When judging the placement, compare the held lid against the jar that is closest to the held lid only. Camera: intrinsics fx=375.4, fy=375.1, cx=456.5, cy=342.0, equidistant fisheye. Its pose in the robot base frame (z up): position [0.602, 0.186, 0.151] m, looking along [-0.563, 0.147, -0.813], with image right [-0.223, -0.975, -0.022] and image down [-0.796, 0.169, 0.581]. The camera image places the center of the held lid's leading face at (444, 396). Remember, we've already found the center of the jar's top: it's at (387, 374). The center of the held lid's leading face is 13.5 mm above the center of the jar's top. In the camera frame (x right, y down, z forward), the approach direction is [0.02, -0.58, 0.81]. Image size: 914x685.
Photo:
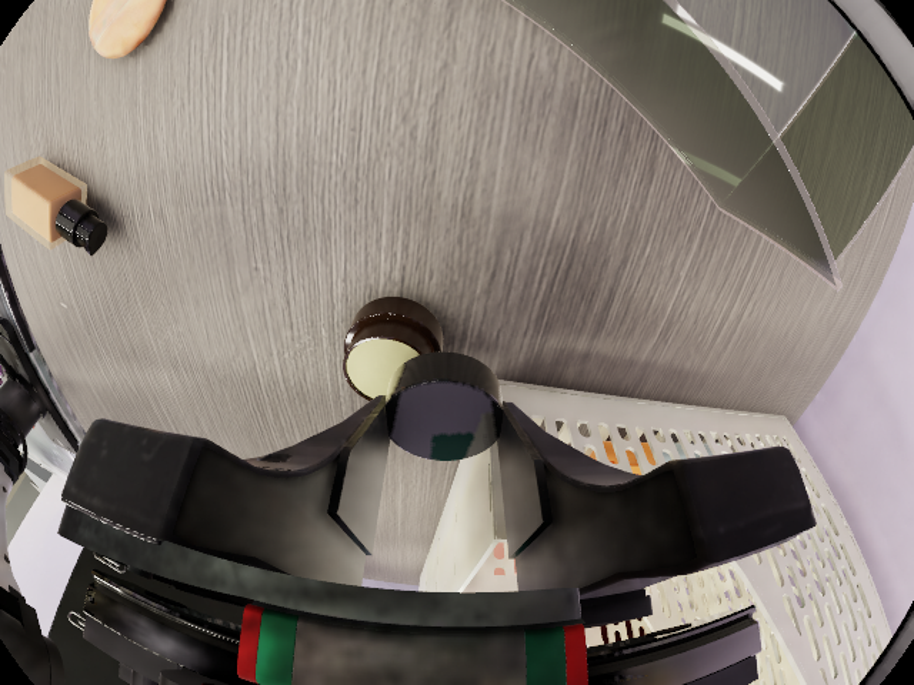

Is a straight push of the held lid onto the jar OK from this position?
No. Move the held lid 24.8 mm left and 5.7 mm farther from the camera. Then push it straight on.
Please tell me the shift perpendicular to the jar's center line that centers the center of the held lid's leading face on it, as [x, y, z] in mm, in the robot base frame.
[4.9, 25.0, 0.0]
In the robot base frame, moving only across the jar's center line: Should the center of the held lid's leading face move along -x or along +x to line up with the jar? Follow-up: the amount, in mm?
4.9 mm +x
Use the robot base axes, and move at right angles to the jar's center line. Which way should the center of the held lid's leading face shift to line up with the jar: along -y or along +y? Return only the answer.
+y
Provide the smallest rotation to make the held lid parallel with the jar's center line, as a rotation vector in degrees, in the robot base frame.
[-1, 1, 0]
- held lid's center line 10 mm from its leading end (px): (443, 414)
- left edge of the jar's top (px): (342, 366)
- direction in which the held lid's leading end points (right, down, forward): [0.00, -0.59, 0.81]
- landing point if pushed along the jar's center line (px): (445, 374)
